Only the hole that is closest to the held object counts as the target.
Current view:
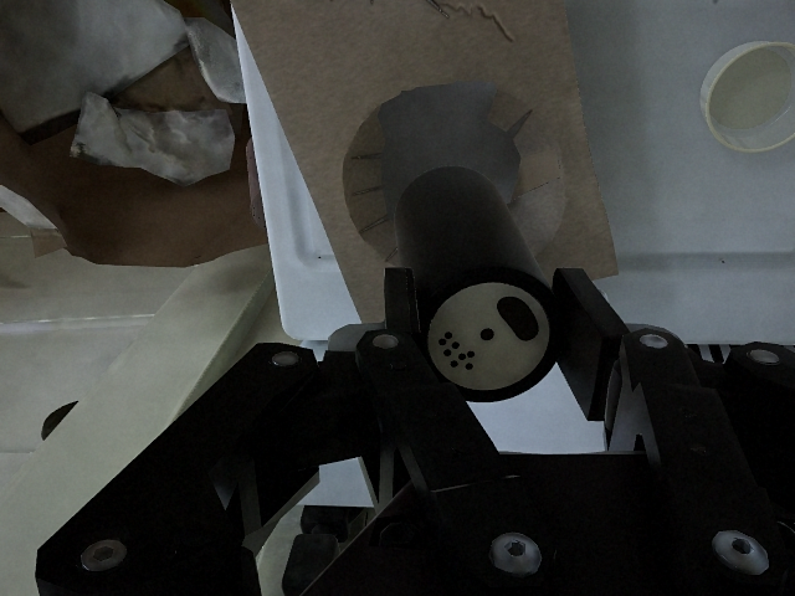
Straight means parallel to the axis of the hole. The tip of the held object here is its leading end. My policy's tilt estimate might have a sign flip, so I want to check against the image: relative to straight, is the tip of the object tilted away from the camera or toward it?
The tip is tilted away from the camera.

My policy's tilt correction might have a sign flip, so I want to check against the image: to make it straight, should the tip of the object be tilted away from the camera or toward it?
The tip should be tilted toward the camera.

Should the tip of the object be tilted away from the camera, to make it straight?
No

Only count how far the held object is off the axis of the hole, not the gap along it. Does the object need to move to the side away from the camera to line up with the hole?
No

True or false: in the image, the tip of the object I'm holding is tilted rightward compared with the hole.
False

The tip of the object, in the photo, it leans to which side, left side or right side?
left
